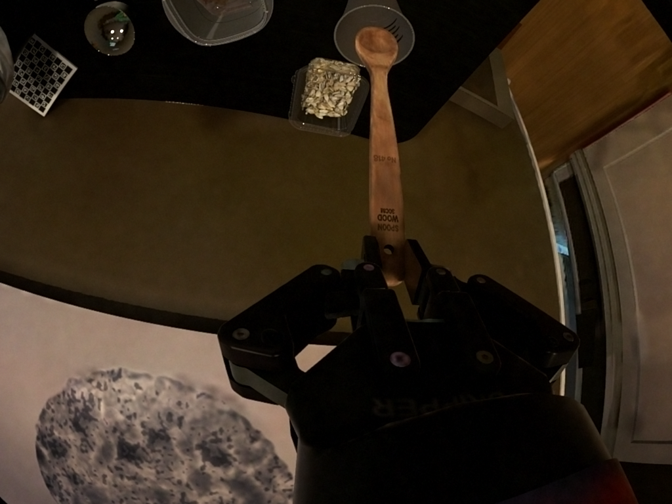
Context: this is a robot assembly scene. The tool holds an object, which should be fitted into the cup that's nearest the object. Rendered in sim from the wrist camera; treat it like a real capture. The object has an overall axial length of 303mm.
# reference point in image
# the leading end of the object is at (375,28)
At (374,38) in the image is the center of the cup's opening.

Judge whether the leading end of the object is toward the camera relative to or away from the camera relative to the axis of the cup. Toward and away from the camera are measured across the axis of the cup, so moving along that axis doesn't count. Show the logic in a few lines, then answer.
Leading end at (375,28), cup at (374,38)
Gap along the axis ≈ 1.7 mm
Pushed straight in, it lands at (375,28)
Its miss has a component of 10.7 px toward the camera
Scale that way ≈ 0.66 px/mm
Offset = 10.7 / 0.66 = 16.2 mm
Answer: toward

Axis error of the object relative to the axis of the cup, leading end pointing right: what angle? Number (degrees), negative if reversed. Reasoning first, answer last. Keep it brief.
Leading end at (375,28)
50 mm back along its center line: (376,47)
If it were straight, that would be at (376,49)
The difference has a component of 0.7 px right
At about 0.94 px/mm, that's 0.7 / 0.94 = 0.7 mm
Its back end leans asin(0.7 / 50) = 1° that way, so its leading end points left
Answer: -1

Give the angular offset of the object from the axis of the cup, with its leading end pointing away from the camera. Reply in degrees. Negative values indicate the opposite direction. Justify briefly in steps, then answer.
Leading end at (375,28)
50 mm back along its center line: (376,47)
If it were straight, that would be at (376,49)
The difference has a component of 2.3 px toward the camera
At about 0.74 px/mm, that's 2.3 / 0.74 = 3.1 mm
Its back end leans asin(3.1 / 50) = 4° that way, so its leading end points away from the camera
Answer: 4
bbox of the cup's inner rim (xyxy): [335, 6, 413, 67]
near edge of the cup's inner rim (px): (372,6)
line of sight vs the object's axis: 25°
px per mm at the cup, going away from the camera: 0.6
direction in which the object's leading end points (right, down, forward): [0.06, -0.93, 0.37]
